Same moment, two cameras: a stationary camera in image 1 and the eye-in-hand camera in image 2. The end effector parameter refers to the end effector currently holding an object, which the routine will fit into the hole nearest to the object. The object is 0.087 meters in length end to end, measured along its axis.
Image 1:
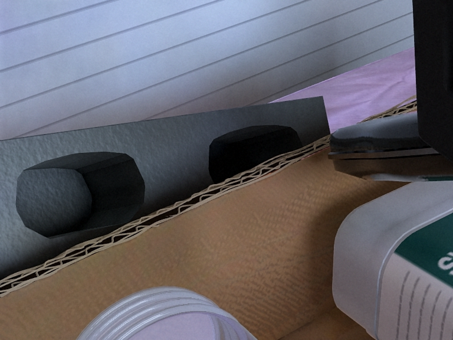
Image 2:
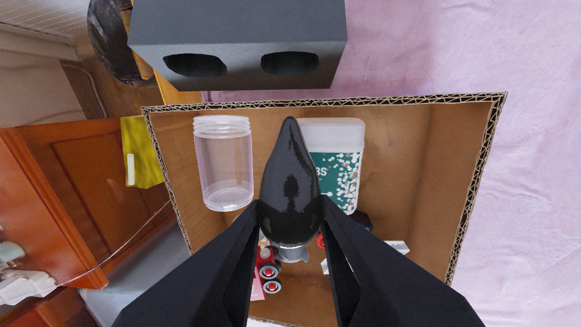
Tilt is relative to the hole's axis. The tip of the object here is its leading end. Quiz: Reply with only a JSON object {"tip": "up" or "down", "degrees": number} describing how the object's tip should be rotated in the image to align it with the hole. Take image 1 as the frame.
{"tip": "down", "degrees": 4}

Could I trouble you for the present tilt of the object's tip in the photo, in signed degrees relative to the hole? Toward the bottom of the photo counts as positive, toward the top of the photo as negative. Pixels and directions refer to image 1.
-4°

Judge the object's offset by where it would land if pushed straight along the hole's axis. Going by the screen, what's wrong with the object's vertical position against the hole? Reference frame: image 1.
It's low

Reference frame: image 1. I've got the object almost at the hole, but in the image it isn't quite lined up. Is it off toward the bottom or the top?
bottom
